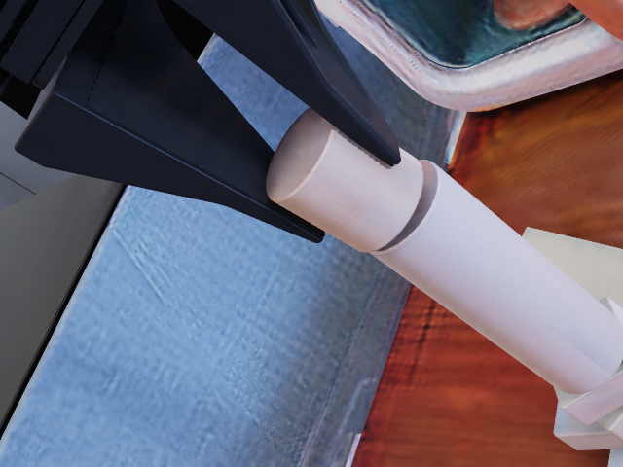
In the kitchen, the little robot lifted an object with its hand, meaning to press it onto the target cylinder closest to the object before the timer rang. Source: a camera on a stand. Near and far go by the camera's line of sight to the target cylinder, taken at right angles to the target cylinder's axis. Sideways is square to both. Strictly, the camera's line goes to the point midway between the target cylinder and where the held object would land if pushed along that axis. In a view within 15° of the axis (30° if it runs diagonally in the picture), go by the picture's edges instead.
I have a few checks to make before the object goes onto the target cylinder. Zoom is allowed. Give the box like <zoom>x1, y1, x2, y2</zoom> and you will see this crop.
<zoom>260, 110, 490, 340</zoom>
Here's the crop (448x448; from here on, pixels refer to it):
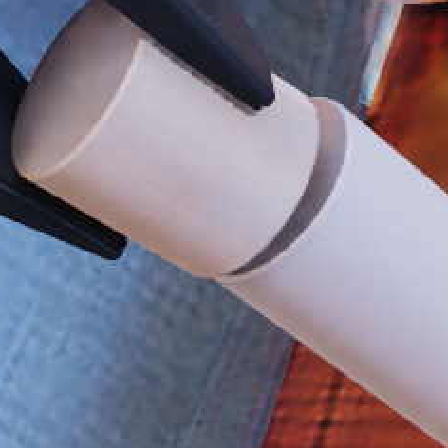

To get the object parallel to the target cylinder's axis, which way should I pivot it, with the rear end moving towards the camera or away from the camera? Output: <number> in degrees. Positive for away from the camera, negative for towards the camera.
-1.7

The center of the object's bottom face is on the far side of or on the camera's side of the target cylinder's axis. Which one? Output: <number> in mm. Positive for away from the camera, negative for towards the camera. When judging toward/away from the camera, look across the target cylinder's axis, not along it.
-1

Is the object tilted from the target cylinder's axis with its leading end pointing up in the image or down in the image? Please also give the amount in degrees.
Up, 5.1°

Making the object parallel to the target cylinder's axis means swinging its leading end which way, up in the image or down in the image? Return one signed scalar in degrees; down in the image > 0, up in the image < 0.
5.1

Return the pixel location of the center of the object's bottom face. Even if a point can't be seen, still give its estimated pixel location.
(248, 185)

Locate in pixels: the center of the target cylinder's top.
(267, 184)

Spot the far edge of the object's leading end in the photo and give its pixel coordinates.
(210, 155)

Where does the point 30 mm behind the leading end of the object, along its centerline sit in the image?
(77, 81)

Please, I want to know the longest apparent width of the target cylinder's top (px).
216 px

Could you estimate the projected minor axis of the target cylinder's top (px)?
112 px

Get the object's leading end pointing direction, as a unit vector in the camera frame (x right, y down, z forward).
[0.79, 0.44, 0.43]

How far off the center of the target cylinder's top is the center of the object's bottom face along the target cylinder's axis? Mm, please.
3 mm

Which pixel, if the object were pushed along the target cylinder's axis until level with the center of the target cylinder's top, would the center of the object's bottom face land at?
(263, 196)

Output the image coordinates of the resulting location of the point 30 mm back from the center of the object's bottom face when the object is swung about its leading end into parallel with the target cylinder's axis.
(91, 66)

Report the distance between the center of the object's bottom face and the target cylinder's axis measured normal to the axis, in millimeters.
2 mm
